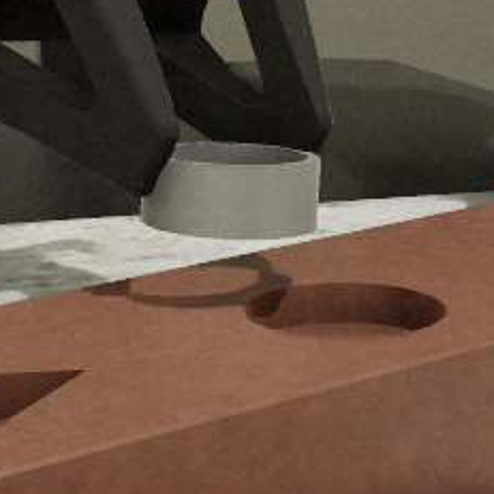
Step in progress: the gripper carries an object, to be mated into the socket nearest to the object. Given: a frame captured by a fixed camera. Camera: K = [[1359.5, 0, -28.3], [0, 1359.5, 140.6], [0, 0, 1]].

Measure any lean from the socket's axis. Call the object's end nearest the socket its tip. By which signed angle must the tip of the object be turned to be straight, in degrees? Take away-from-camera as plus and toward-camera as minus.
+2°
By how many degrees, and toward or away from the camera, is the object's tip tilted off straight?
2 degrees, toward the camera.
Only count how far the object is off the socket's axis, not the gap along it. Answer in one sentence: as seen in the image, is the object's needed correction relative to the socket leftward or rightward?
Its needed correction is rightward.
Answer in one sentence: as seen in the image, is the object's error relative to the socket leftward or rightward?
Its error is leftward.
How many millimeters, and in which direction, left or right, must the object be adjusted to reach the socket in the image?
16.8 mm, right
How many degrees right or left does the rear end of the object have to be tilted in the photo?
5° left.
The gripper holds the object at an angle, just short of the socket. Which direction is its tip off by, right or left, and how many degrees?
Left, 5 degrees
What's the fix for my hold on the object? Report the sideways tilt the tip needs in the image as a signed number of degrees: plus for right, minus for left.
5°
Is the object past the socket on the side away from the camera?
Yes
